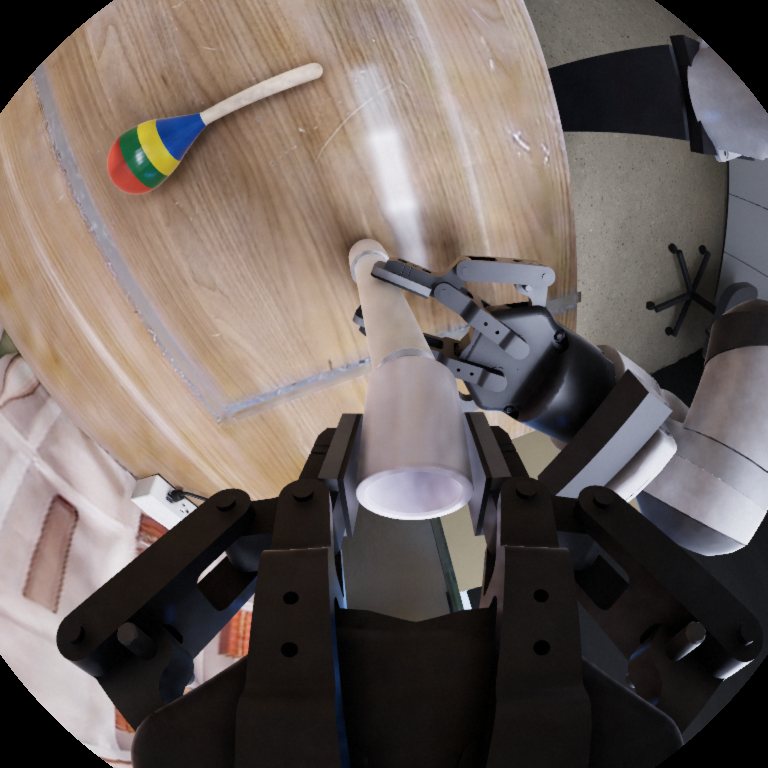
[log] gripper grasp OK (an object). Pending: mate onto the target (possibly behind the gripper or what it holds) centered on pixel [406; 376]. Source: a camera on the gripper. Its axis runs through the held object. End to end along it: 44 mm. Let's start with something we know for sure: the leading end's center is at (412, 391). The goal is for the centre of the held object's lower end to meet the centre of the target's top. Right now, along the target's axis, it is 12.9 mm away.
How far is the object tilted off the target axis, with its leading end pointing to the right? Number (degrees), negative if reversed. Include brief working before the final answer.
Leading end at (412, 391)
30 mm back along its center line: (413, 458)
If it were straight, that would be at (430, 452)
The difference has a component of 18.0 px to the left
At about 3.25 px/mm, that's 18.0 / 3.25 = 5.5 mm
Its tail end leans asin(5.5 / 30) = 11° that way, so its leading end points to the right
Answer: 11

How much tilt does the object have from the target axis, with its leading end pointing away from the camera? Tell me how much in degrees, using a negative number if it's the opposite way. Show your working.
If it were straight, the object would be seen about 41° from end-on
It's seen about 44° from end-on
Its tail end leans 44 - 41 = 3° further from the camera, so its leading end points nearer to the camera
Answer: -3

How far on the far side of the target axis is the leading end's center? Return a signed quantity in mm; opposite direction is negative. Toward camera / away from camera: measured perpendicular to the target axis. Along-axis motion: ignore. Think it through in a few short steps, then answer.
Leading end at (412, 391), target at (406, 376)
Gap along the axis ≈ 12.9 mm
Pushed straight on, it lands at (405, 371)
Its miss has a component of 5.7 px nearer to the camera
Scale that way ≈ 1.95 px/mm
Offset = 5.7 / 1.95 = 2.9 mm
Answer: -2.9
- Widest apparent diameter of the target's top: 65 px
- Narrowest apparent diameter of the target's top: 51 px
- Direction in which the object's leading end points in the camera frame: [0.04, -0.68, 0.73]
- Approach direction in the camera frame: [-0.13, -0.61, 0.78]
